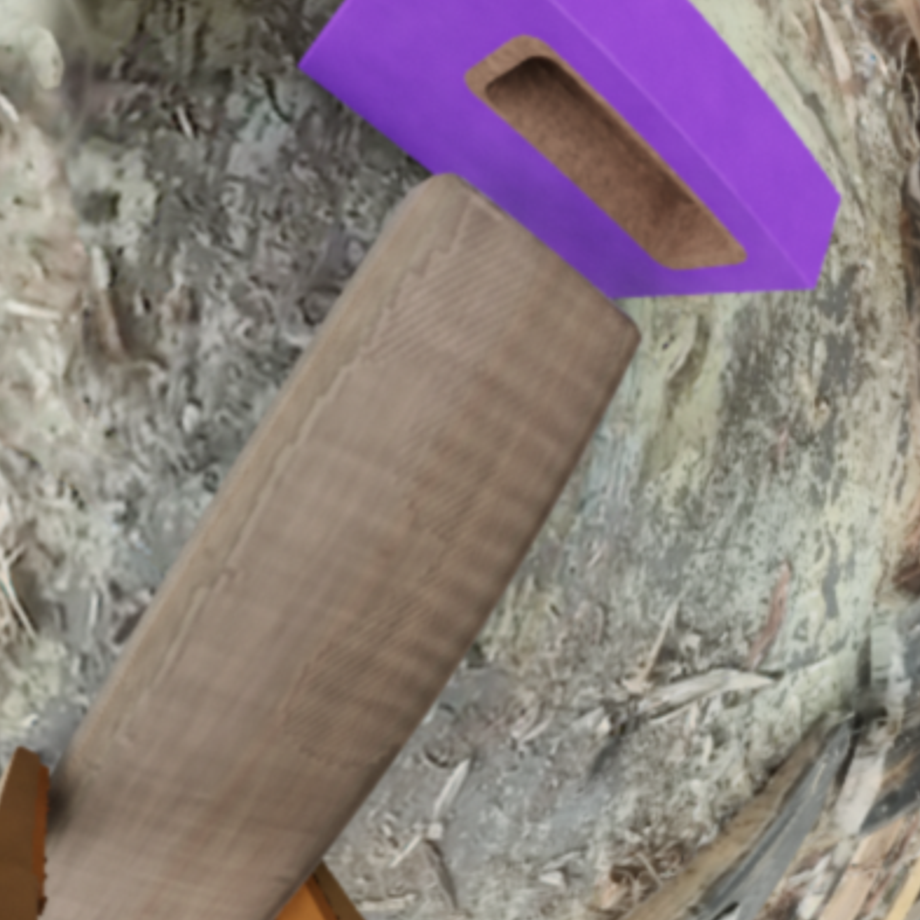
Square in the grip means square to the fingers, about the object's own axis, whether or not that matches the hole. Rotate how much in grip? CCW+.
-2°
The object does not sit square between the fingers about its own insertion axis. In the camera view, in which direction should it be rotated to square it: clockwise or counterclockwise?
Clockwise
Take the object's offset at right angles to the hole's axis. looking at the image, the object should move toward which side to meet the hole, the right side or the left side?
the right side
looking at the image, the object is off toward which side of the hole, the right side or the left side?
the left side
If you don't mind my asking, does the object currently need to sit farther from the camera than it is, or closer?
closer
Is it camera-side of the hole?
No.
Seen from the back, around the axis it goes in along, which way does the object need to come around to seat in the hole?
Clockwise
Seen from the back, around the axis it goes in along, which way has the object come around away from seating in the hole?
Counterclockwise
